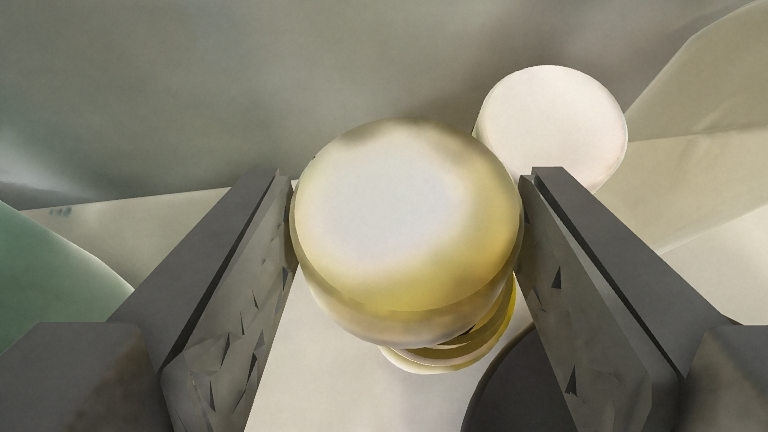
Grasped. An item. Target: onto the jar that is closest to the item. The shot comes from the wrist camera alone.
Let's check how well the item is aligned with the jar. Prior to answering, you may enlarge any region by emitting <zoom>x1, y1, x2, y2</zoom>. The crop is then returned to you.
<zoom>220, 80, 550, 410</zoom>
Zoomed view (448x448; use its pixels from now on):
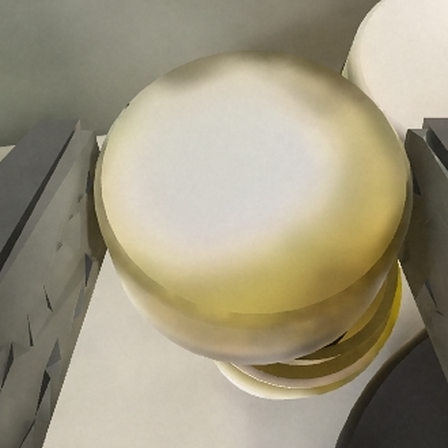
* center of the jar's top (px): (303, 263)
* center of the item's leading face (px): (249, 229)
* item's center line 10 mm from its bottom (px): (251, 188)
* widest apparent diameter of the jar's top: 192 px
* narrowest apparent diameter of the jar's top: 183 px
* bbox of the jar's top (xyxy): [210, 175, 398, 359]
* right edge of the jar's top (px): (399, 262)
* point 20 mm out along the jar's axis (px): (320, 223)
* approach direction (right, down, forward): [0.03, 0.33, 0.94]

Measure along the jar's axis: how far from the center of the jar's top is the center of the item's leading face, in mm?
Can't tell exactly from nearly end-on: about 13 to 24 mm. A look from the side would help.
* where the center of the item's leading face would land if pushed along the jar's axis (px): (248, 258)
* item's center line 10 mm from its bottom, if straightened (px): (251, 203)
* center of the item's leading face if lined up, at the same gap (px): (315, 234)

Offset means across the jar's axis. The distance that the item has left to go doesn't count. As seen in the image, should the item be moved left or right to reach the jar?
Right

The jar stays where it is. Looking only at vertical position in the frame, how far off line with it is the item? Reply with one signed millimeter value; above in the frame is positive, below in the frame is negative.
+0.7 mm

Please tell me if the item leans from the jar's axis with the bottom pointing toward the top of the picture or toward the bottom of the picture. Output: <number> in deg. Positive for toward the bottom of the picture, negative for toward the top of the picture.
10

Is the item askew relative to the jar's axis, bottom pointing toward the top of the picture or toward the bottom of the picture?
down
